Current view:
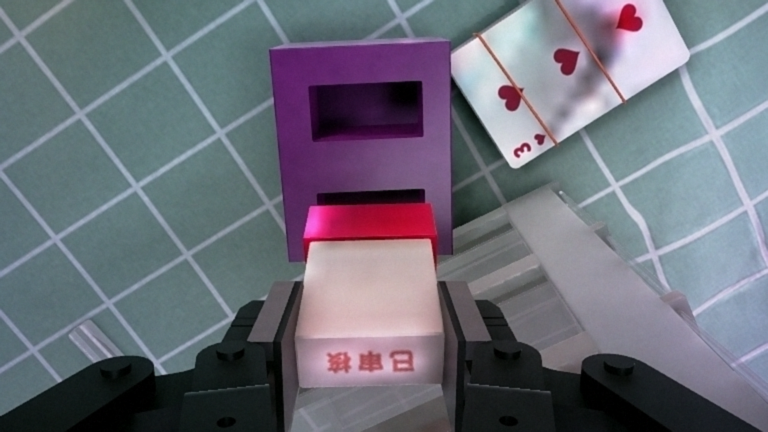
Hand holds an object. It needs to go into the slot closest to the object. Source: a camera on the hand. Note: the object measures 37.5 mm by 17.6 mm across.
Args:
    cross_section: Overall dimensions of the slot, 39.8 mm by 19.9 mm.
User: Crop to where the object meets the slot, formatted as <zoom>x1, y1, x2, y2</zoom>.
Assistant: <zoom>150, 72, 510, 432</zoom>
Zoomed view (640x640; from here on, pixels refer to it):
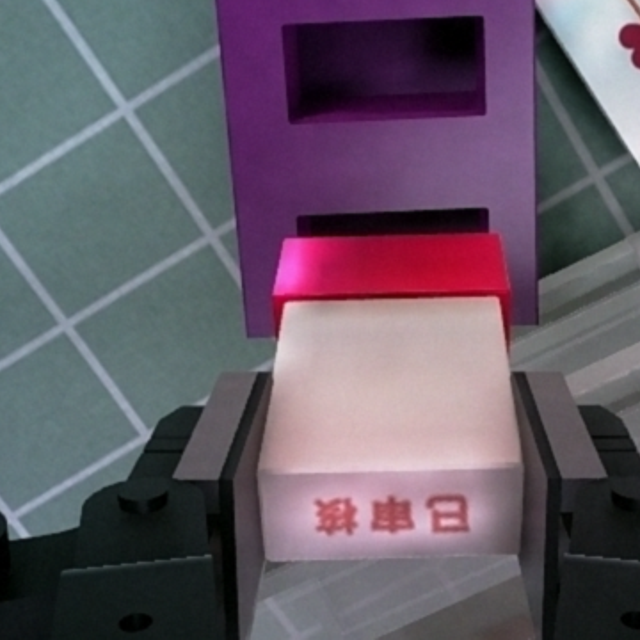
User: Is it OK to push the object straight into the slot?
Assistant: Not yet. Tilt the object's tail end 9 deg nearer to the camera, pivoting on its leading end. Shift the object 7.2 mm further from the camera. Then push it straight in.
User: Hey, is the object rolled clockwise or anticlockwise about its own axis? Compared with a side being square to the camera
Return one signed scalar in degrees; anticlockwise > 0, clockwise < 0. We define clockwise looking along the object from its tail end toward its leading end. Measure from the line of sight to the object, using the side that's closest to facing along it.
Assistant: +2
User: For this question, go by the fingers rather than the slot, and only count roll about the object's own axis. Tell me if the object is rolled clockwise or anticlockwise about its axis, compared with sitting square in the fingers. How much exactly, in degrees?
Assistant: anticlockwise, 2 deg
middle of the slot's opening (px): [394, 257]
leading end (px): [393, 279]
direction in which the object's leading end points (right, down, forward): [-0.01, -0.45, 0.89]
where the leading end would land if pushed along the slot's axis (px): [394, 224]
